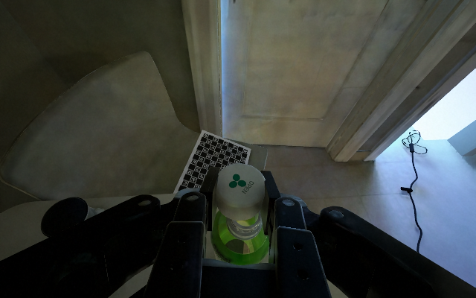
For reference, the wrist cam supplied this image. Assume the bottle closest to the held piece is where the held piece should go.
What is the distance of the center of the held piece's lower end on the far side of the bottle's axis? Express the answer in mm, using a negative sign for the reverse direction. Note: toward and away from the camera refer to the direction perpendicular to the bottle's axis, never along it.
-6

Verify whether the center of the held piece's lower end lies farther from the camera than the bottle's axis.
no

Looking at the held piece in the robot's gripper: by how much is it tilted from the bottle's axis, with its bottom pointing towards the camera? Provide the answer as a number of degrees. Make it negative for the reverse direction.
6

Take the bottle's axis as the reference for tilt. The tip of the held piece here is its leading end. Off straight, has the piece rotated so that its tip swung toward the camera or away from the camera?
Toward the camera

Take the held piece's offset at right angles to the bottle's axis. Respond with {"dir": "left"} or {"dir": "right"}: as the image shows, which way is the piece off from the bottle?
{"dir": "left"}

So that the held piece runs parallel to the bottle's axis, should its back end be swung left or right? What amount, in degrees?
right, 2°

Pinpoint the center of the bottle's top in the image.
(246, 213)

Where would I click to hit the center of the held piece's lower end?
(239, 198)

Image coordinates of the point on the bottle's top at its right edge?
(261, 216)

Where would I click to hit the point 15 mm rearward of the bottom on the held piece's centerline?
(240, 185)

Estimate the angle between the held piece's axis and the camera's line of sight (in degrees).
29°

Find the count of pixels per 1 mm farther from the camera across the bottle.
1.2

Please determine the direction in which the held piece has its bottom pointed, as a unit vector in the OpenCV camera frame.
[-0.04, 0.68, 0.73]

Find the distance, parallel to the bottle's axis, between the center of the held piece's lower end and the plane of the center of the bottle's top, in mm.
41 mm

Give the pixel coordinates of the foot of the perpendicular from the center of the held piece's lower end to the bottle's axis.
(251, 191)

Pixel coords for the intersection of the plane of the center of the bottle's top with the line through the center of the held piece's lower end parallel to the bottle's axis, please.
(236, 218)
